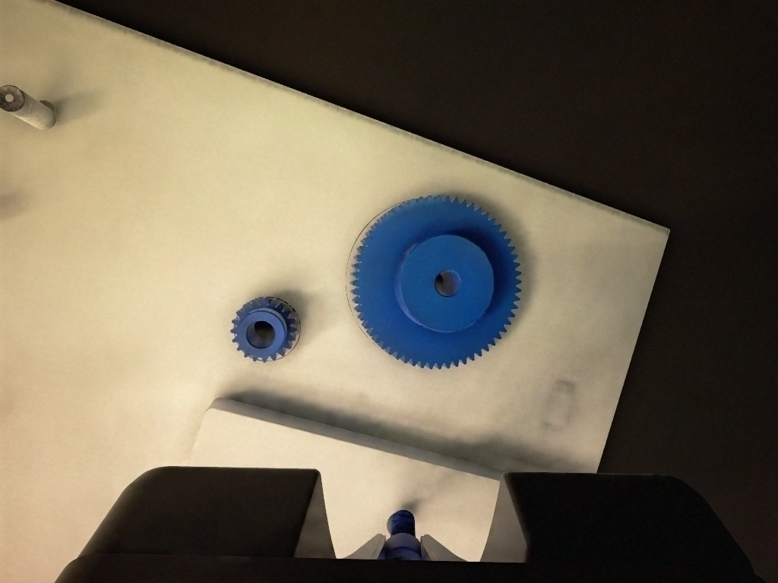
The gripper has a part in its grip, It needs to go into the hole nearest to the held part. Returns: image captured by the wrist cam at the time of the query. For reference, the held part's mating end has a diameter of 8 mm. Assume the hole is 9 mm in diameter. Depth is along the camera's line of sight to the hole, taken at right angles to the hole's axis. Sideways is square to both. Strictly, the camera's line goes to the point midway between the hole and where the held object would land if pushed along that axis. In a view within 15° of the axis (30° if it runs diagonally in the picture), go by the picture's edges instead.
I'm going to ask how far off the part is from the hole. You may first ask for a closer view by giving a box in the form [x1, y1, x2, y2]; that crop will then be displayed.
[340, 460, 450, 570]
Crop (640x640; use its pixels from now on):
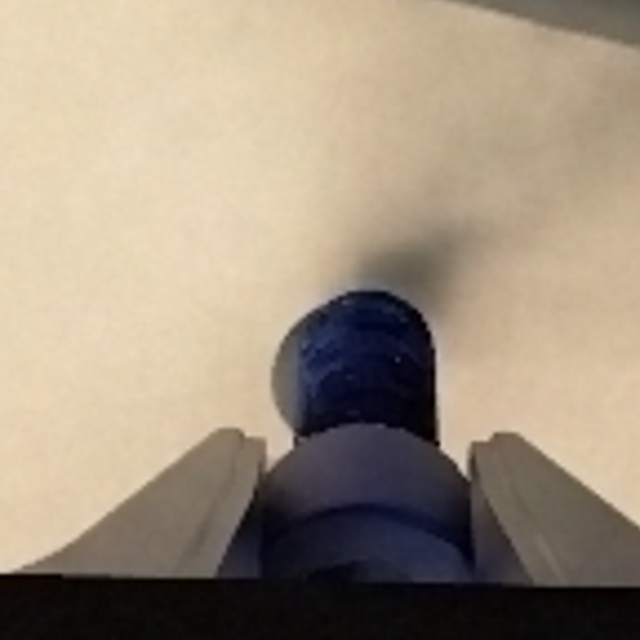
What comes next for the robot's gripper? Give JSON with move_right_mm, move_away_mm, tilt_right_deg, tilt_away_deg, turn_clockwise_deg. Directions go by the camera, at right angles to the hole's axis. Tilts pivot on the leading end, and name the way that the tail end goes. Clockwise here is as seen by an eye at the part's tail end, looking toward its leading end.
{"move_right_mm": -1.5, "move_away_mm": 2.9, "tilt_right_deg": 10, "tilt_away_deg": 5, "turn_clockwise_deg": 0}
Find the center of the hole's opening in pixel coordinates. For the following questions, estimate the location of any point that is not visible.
[348, 374]
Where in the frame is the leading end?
[366, 351]
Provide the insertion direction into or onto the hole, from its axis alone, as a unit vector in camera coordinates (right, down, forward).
[-0.17, -0.04, 0.98]
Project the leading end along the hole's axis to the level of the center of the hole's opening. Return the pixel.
[354, 320]
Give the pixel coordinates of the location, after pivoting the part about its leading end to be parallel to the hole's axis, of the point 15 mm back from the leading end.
[422, 489]
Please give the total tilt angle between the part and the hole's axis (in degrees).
12
